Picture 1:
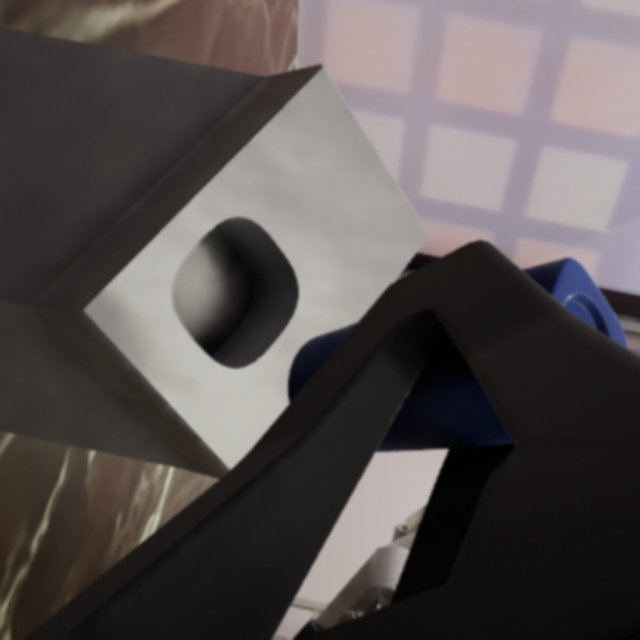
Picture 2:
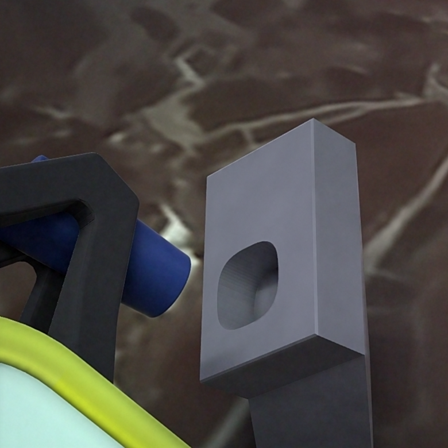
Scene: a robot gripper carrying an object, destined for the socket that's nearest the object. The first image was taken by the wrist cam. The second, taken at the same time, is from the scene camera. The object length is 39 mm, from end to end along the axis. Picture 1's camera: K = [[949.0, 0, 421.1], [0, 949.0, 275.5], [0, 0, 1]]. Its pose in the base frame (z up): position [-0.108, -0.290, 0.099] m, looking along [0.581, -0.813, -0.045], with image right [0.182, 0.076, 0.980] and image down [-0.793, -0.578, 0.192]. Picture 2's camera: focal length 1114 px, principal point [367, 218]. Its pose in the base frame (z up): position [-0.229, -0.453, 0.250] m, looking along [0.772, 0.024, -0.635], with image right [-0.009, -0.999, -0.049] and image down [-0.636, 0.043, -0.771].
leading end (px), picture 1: [330, 394]
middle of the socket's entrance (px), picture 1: [238, 292]
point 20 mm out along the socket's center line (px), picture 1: [319, 295]
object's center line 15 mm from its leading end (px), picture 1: [416, 377]
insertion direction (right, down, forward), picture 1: [-0.71, -0.01, 0.70]
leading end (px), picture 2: [169, 286]
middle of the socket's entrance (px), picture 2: [247, 285]
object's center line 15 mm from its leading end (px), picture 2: [112, 252]
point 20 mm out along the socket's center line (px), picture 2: [185, 258]
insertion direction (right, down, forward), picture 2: [0.65, 0.36, 0.67]
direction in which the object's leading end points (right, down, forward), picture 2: [0.71, 0.51, 0.48]
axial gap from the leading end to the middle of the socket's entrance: 29.0 mm
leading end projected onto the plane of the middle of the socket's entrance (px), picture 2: [263, 325]
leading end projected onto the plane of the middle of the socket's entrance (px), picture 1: [209, 376]

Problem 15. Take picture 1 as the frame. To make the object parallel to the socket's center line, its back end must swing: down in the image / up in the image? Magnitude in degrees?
13.7° down

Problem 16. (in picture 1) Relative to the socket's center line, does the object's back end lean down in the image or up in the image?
up

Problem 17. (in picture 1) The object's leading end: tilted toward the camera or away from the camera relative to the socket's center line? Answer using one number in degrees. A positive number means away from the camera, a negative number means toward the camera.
-4.3

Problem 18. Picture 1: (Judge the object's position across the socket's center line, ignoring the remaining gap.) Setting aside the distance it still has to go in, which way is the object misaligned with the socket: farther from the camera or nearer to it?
Nearer

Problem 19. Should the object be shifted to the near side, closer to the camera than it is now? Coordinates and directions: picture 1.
No

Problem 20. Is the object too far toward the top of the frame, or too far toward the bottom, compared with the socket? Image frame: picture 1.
Too far toward the bottom

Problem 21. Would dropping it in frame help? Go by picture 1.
No
